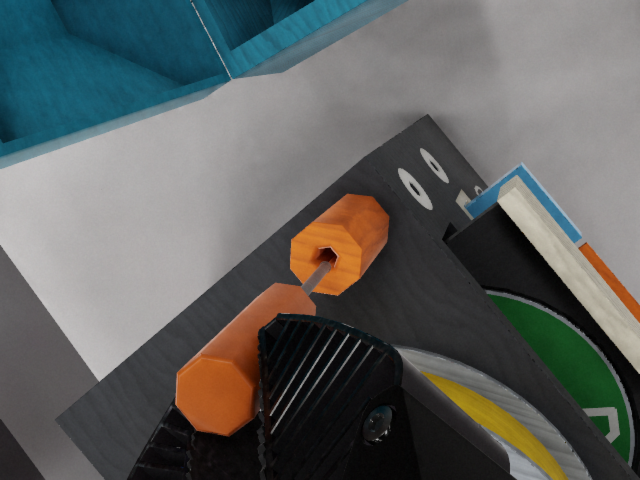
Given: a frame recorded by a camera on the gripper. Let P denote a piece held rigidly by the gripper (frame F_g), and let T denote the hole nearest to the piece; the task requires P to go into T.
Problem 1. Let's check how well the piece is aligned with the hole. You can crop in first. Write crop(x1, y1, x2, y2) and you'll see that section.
crop(260, 230, 370, 340)
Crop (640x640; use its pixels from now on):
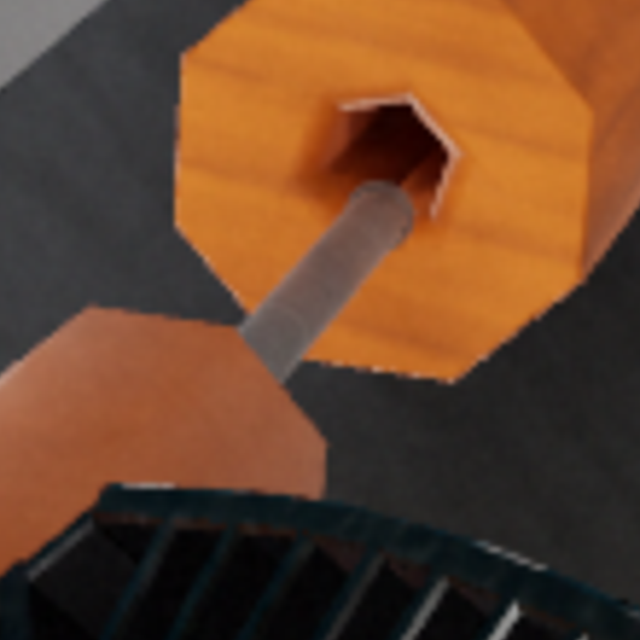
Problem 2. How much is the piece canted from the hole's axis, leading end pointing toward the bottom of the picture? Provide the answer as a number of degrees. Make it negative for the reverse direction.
+3
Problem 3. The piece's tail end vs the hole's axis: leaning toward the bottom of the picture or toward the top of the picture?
up
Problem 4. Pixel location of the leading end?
(386, 208)
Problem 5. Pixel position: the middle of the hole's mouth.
(379, 168)
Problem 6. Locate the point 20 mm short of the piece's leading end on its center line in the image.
(301, 306)
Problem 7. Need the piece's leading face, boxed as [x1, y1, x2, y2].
[351, 173, 420, 242]
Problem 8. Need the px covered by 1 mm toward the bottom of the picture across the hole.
18.7
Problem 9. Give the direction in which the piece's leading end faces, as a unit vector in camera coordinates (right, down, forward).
[0.20, -0.19, 0.96]
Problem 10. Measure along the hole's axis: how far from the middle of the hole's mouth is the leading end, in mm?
6.9 mm
